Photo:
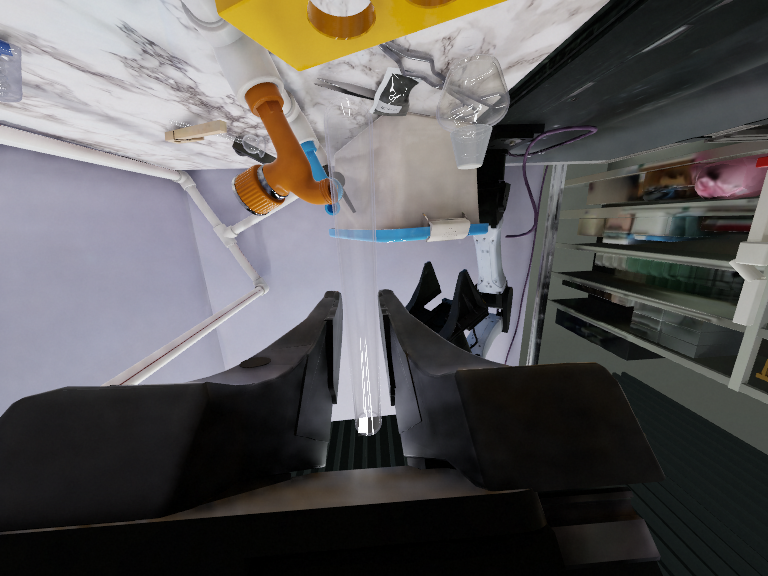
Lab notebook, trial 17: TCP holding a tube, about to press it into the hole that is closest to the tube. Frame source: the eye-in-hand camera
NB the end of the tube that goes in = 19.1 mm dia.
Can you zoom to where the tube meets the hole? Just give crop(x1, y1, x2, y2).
crop(170, 0, 470, 300)
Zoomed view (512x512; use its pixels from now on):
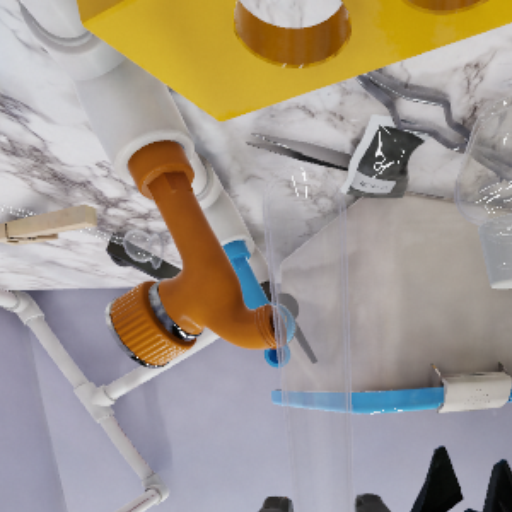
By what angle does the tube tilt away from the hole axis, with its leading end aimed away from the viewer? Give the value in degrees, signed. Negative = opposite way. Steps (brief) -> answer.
If it were straight, the tube would be seen about 68° from end-on
It's seen about 82° from end-on
Its tail end leans 82 - 68 = 14° away from the viewer, so its leading end points toward the viewer
Final answer: -14
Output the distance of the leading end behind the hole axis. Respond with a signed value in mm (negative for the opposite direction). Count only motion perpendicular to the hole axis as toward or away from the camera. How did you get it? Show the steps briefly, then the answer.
Leading end at (301,161), hole at (292,28)
Gap along the axis ≈ 18.3 mm
Pushed straight in, it lands at (294,64)
Its miss has a component of 36.3 px away from the viewer
Scale that way ≈ 3.49 px/mm
Offset = 36.3 / 3.49 = 10.4 mm
Final answer: 10.4
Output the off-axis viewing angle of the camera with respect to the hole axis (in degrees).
58
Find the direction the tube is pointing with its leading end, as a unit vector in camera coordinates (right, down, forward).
[-0.01, -0.88, -0.48]
